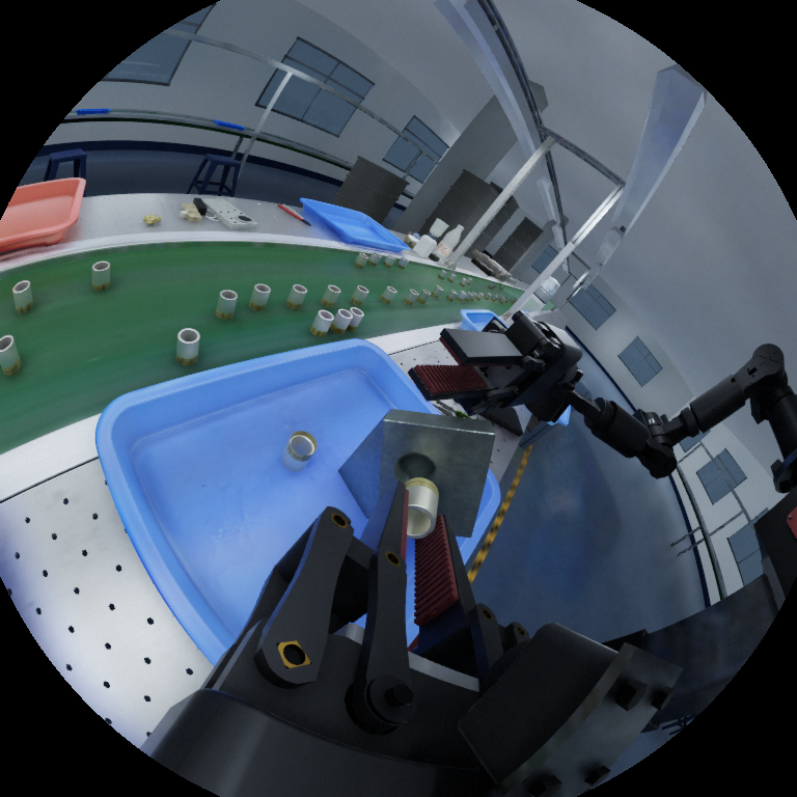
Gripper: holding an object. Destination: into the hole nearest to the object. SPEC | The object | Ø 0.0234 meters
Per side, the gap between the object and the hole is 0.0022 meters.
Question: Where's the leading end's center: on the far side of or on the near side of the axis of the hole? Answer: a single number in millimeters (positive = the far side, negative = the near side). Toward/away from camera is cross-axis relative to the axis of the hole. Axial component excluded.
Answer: 5.7

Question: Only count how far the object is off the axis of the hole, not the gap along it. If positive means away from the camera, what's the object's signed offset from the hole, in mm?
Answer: +5.7 mm

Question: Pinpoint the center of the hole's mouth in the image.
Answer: (414, 472)

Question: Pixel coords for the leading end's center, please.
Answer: (419, 493)

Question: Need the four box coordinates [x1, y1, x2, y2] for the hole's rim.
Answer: [394, 452, 436, 490]

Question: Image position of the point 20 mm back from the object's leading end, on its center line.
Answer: (415, 512)

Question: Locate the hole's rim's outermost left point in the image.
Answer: (394, 467)

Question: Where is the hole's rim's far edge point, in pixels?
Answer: (411, 489)

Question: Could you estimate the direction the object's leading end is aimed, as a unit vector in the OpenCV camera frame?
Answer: [0.17, -0.24, 0.96]

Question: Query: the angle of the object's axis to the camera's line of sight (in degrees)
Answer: 32

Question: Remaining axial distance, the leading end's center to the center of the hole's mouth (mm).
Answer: 15.9 mm

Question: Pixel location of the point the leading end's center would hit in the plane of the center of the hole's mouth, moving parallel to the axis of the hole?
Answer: (422, 481)

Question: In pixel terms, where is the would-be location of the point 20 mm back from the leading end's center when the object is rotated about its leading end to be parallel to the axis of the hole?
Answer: (416, 512)
